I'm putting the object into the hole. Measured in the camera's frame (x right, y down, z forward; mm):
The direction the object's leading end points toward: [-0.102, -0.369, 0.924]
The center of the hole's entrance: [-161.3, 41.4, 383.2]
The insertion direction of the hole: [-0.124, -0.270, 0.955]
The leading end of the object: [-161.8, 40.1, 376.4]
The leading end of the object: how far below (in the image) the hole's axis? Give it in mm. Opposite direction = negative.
-3.1

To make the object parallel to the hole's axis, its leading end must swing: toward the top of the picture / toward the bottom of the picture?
down

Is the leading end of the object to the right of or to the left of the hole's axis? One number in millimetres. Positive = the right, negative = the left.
-1.3

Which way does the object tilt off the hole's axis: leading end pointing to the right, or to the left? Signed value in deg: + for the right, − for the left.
1.3
